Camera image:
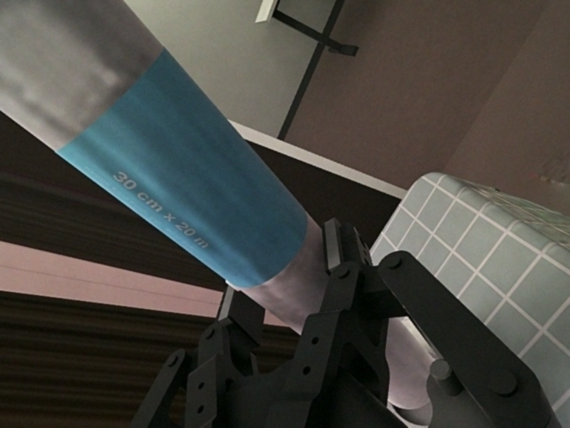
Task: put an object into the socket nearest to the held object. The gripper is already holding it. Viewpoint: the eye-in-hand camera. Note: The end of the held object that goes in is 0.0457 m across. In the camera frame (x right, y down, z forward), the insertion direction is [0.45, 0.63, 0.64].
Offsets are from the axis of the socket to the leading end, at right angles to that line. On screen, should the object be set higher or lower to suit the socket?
lower
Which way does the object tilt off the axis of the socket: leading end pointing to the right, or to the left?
right
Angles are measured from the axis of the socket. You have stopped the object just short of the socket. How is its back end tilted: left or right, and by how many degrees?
Left, 7°
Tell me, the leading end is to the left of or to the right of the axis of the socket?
left
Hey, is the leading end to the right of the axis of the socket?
no
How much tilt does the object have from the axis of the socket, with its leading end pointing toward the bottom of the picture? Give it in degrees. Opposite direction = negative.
1
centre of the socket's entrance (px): (419,387)
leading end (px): (407,375)
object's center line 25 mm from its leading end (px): (395,364)
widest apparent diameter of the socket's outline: 75 px
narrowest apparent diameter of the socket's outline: 67 px
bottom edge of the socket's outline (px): (429,425)
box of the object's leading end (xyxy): [378, 345, 439, 409]
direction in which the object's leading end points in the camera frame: [0.56, 0.60, 0.58]
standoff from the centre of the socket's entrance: 16.3 mm
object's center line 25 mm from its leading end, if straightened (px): (399,364)
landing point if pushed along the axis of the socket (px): (412,382)
